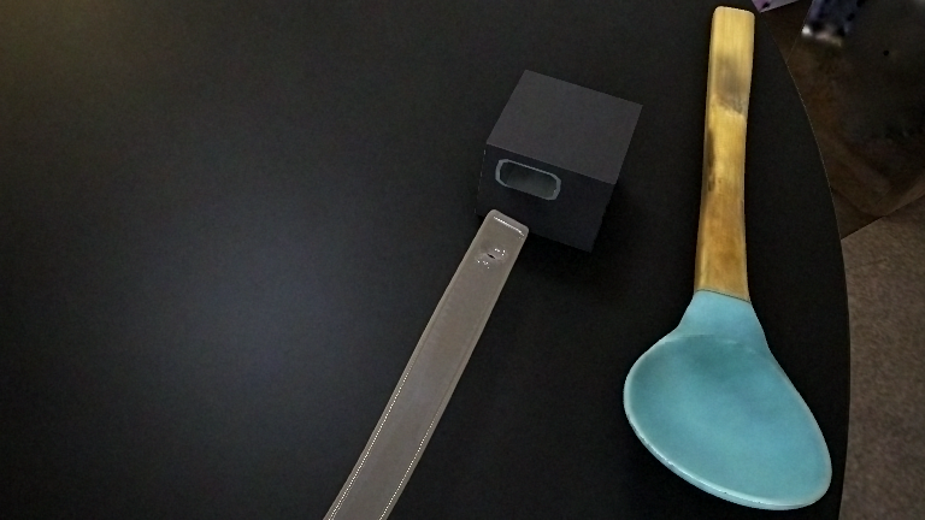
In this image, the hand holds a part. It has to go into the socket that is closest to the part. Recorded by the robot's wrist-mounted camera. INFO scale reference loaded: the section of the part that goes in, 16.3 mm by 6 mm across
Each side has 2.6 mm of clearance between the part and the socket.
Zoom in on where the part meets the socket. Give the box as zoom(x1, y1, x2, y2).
zoom(400, 120, 650, 370)
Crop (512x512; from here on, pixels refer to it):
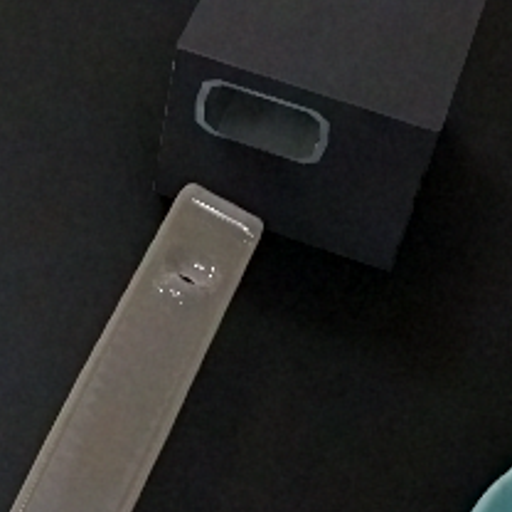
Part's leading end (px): [223, 207]
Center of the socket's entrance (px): [261, 122]
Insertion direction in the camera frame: [0.34, -0.70, 0.63]
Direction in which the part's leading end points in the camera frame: [0.35, -0.62, 0.70]
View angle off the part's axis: 41°

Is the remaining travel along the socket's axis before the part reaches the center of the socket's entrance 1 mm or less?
No
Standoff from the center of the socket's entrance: 0.0172 m
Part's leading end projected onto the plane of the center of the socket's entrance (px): [252, 143]
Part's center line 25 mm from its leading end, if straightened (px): [176, 310]

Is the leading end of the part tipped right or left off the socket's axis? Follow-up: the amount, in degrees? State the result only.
2° right

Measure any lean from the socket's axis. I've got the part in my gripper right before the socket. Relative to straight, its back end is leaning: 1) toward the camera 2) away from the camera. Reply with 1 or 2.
1

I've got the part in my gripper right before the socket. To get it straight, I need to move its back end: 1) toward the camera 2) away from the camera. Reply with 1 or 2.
2

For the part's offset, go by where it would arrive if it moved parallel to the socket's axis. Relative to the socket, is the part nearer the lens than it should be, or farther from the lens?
Farther

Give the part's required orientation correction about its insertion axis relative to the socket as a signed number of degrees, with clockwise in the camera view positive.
-12°

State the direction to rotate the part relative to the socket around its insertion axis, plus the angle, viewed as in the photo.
counterclockwise, 12°
